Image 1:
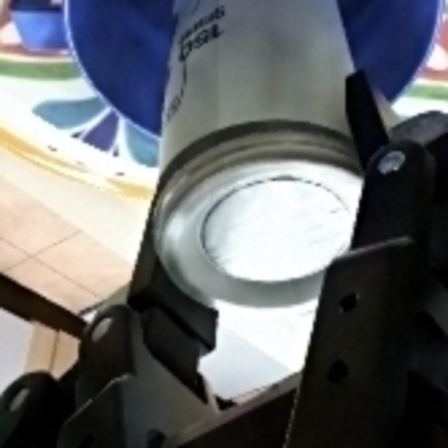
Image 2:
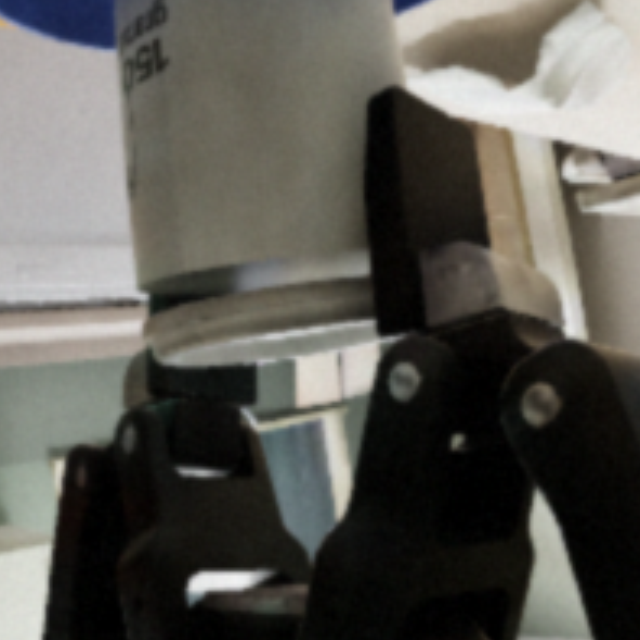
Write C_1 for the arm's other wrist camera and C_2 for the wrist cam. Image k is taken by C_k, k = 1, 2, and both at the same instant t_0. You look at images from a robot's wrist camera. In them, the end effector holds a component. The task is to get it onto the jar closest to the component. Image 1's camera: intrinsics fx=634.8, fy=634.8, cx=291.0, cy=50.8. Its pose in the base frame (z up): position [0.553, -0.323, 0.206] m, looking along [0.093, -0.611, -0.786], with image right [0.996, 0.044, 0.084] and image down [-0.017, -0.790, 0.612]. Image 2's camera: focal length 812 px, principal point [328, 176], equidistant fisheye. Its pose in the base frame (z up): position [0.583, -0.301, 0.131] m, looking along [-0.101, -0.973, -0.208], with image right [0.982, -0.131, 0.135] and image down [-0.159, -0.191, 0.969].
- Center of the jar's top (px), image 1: [271, 203]
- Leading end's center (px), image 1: [276, 223]
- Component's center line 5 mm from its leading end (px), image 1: [278, 242]
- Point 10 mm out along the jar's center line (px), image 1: [274, 242]
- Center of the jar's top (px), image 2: [287, 275]
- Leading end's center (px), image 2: [295, 308]
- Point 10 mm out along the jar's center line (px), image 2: [295, 335]
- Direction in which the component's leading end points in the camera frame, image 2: [-0.15, -0.95, 0.29]
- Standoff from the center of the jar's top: 5.6 mm
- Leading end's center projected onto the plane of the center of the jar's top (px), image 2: [291, 274]
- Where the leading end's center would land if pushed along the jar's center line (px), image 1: [274, 201]
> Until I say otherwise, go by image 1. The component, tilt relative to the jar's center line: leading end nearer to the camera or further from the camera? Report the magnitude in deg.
5 deg further
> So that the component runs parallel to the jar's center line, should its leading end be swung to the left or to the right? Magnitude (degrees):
2 deg right
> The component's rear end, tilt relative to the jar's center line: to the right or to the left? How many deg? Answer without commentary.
2 deg right
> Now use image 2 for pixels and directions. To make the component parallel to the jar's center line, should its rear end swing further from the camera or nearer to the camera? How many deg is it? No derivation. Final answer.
5 deg further
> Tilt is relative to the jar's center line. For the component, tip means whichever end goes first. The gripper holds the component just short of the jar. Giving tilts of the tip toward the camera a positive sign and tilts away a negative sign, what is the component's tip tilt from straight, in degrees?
-5°
